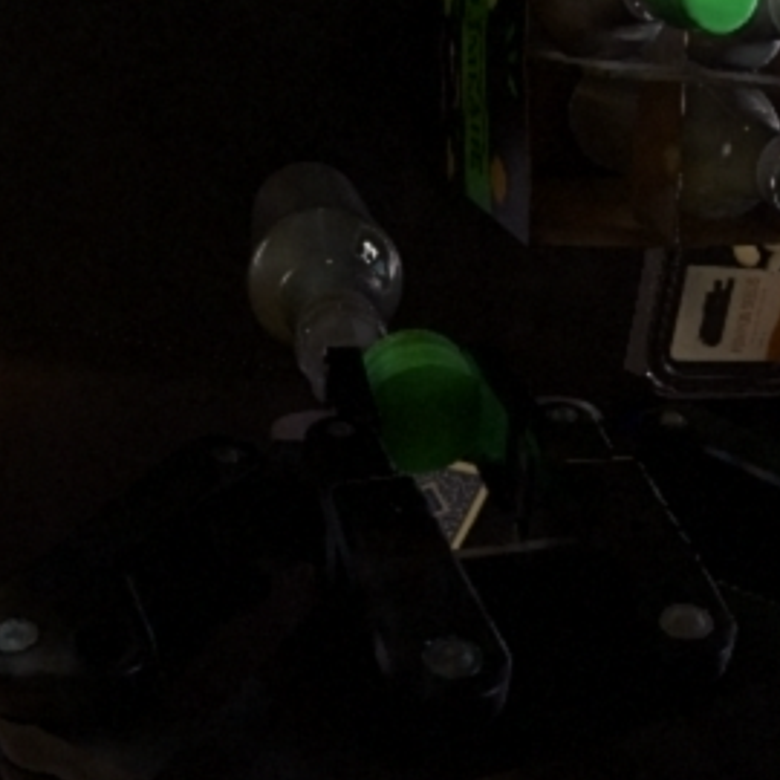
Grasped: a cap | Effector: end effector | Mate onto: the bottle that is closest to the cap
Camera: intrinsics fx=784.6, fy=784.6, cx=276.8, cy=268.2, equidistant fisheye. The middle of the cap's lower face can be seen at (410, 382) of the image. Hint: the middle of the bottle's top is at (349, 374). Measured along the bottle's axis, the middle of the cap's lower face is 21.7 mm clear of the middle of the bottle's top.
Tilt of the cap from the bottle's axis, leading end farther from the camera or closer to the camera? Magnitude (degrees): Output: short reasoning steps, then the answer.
If it were straight, the cap would be seen about 29° from end-on
It's seen about 28° from end-on
Its back end leans 29 - 28 = 1° closer to the camera, so its leading end points farther from the camera
So: farther, 1°

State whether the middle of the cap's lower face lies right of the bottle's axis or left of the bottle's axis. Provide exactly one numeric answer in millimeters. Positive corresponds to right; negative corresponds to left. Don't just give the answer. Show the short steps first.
Leading end at (410, 382), bottle at (349, 374)
Gap along the axis ≈ 21.7 mm
Pushed straight on, it lands at (393, 342)
Its miss has a component of 52.1 px right
Scale that way ≈ 4.15 px/mm
Offset = 52.1 / 4.15 = 12.6 mm
So: 12.6

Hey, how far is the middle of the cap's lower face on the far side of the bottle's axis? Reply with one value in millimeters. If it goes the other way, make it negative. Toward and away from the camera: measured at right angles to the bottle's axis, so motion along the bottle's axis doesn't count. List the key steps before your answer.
Leading end at (410, 382), bottle at (349, 374)
Gap along the axis ≈ 21.7 mm
Pushed straight on, it lands at (393, 342)
Its miss has a component of 16.4 px closer to the camera
Scale that way ≈ 3.71 px/mm
Offset = 16.4 / 3.71 = 4.4 mm
So: -4.4
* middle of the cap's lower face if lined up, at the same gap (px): (360, 418)
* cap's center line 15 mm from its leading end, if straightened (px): (424, 416)
